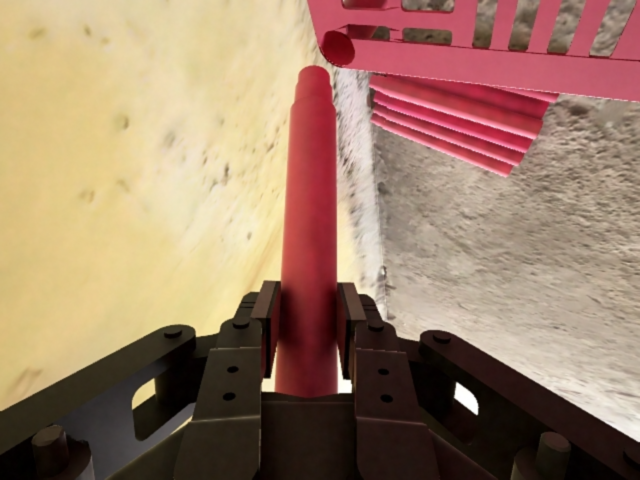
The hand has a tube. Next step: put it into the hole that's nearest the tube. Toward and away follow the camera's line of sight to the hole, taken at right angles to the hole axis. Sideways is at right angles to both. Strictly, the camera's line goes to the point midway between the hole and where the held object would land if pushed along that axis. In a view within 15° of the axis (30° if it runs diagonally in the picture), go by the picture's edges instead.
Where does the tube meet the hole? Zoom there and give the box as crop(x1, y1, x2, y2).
crop(180, 0, 380, 200)
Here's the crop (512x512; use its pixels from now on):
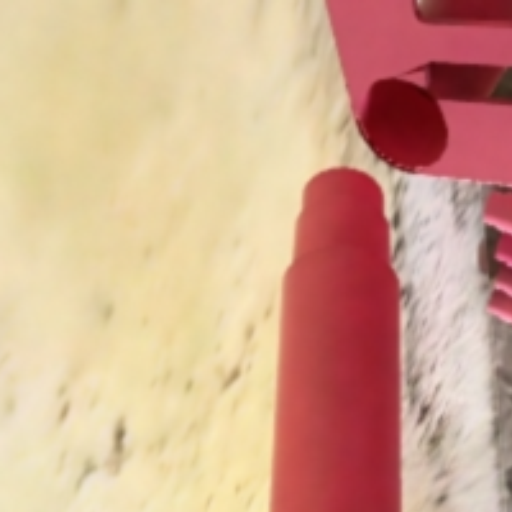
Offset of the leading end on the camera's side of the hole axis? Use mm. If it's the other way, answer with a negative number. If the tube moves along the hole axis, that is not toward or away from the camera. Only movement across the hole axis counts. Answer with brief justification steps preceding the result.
Leading end at (343, 200), hole at (403, 124)
Gap along the axis ≈ 21.2 mm
Pushed straight in, it lands at (385, 138)
Its miss has a component of 23.2 px further from the camera
Scale that way ≈ 3.47 px/mm
Offset = 23.2 / 3.47 = 6.7 mm
Answer: -6.7
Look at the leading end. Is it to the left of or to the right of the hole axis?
left
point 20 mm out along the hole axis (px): (363, 183)
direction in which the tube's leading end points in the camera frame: [0.01, -0.92, 0.39]
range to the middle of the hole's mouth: 23.7 cm
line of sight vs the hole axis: 44 degrees
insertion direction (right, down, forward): [0.44, -0.82, 0.37]
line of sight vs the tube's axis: 44 degrees
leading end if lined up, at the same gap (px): (361, 187)
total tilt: 26 degrees
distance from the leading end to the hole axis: 6.9 mm
